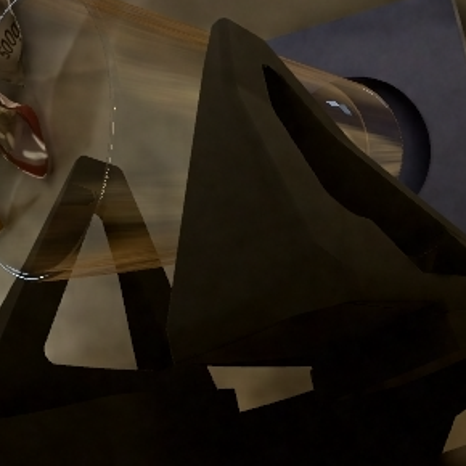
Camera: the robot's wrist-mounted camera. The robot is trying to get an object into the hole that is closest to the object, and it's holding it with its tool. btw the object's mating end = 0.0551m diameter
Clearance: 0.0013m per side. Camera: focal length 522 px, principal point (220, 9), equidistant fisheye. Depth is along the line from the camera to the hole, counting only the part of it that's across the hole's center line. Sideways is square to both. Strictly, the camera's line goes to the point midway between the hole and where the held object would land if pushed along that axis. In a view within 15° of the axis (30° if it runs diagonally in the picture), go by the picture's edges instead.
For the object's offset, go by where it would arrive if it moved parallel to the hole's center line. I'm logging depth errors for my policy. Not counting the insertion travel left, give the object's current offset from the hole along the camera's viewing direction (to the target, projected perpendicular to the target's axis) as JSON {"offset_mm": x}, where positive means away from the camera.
{"offset_mm": 6}
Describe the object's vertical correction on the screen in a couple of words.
Move it down
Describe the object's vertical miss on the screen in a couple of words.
Too far up
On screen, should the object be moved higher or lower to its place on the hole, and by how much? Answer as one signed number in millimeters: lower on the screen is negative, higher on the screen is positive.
-2 mm
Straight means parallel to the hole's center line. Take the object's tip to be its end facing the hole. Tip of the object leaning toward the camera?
Yes
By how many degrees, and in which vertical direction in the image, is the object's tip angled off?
8° down
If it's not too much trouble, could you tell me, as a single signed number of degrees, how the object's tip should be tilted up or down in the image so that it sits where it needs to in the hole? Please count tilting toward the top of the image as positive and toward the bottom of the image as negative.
+8°
